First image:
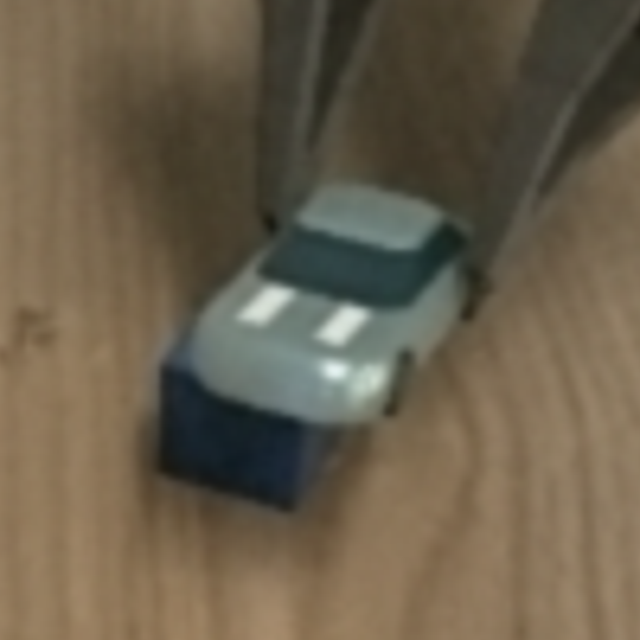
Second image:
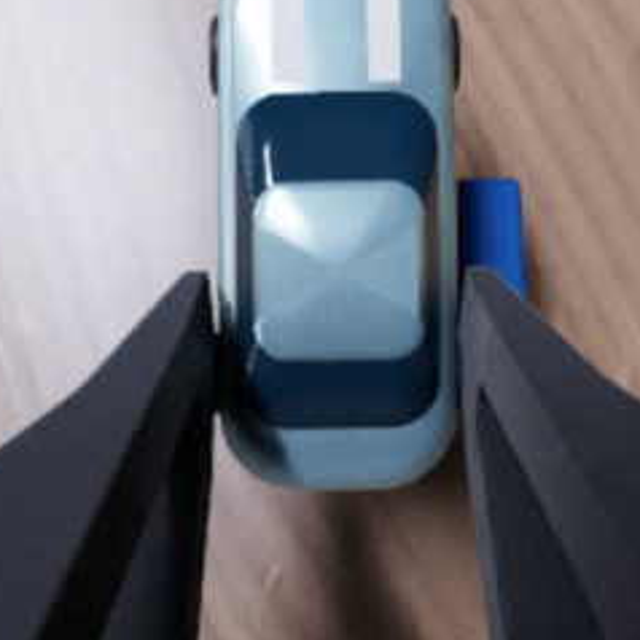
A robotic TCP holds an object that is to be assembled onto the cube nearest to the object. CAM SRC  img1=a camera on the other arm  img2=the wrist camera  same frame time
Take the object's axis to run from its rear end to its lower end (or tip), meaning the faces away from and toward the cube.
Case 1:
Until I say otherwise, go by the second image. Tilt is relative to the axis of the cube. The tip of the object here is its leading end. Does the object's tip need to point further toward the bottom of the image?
Yes
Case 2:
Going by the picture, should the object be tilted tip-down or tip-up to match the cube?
tip-down
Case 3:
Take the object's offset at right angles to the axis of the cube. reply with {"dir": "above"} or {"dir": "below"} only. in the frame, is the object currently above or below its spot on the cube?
{"dir": "above"}
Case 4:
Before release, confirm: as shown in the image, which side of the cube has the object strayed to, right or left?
Left
